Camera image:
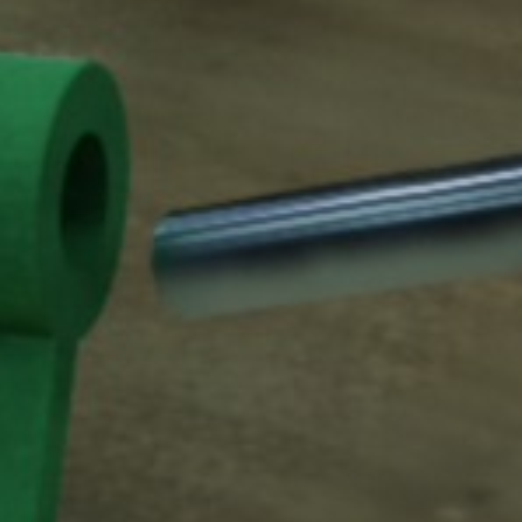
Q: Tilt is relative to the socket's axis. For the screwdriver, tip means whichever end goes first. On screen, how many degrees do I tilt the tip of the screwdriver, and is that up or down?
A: 13°, up

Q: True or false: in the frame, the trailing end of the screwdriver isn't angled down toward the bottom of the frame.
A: True

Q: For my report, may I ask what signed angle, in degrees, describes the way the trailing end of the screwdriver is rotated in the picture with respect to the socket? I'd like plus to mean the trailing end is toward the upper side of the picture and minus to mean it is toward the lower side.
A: +13°

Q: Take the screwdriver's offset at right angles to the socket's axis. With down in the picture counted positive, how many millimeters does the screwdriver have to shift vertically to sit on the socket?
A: -5.2 mm

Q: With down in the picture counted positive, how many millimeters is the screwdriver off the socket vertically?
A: 5.2 mm

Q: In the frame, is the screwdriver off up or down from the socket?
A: down

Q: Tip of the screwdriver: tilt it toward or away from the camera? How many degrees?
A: Toward, 16°

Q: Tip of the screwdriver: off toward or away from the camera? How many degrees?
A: Away, 16°
